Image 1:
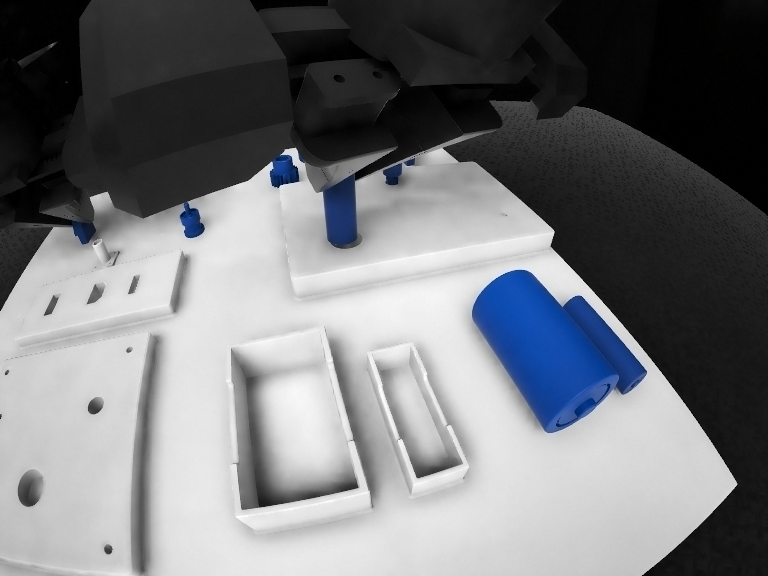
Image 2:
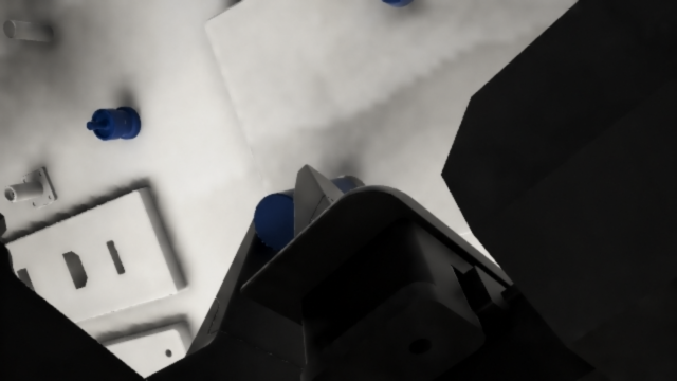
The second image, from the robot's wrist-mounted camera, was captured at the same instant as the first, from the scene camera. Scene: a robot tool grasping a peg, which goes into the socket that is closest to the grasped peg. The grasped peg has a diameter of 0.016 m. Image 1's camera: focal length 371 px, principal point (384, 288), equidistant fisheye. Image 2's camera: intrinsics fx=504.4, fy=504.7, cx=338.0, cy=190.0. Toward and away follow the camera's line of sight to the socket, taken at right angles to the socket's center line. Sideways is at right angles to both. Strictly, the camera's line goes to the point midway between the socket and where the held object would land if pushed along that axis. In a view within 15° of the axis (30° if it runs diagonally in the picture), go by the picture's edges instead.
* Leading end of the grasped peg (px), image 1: (342, 237)
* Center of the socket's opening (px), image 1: (346, 239)
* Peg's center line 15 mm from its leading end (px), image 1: (340, 211)
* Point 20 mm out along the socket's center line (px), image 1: (343, 205)
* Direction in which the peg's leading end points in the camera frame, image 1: [0.01, 0.79, 0.61]
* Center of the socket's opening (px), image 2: (347, 198)
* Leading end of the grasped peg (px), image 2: (341, 199)
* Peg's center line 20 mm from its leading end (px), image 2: (320, 207)
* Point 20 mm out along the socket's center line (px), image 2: (327, 210)
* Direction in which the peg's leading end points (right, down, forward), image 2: [0.36, -0.11, 0.93]
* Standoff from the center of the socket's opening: 1.1 mm
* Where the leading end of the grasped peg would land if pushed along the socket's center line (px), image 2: (342, 198)
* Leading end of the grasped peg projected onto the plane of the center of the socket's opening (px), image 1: (342, 239)
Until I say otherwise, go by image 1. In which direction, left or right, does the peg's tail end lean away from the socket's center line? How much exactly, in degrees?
0 degrees
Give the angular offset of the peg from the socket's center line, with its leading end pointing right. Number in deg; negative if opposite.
0
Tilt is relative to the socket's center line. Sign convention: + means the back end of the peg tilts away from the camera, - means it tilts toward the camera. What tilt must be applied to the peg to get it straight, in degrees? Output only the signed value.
-4
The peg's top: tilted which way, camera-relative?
Away from the camera.
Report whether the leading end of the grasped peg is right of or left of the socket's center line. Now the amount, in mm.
Left, 1.9 mm
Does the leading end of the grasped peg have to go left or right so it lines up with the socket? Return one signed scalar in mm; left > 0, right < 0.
-1.9
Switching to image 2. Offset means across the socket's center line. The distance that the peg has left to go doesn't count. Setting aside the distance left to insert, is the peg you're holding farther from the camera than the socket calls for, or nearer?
Farther
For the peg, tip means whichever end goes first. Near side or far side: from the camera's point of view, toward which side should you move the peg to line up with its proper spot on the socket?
Near side
